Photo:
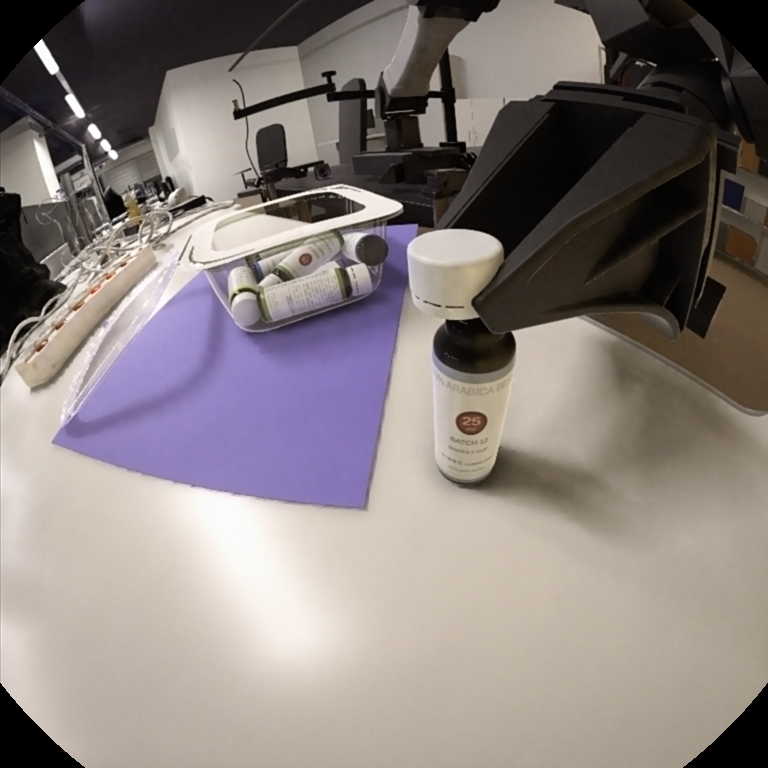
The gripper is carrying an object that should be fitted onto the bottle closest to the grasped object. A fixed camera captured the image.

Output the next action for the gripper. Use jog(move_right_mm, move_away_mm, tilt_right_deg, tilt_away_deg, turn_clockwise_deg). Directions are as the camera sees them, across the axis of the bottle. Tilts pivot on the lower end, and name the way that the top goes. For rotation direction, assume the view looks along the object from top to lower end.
jog(4.9, 4.0, 0, 1, 0)
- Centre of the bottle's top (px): [476, 312]
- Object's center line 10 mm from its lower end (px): [455, 257]
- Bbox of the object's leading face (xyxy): [412, 275, 500, 320]
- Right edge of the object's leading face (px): [500, 297]
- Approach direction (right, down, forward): [0.13, 0.72, 0.69]
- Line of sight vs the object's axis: 59.9°
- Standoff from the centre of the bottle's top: 7.0 mm
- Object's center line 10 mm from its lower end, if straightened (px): [455, 257]
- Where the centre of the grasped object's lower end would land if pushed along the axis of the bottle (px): [456, 320]
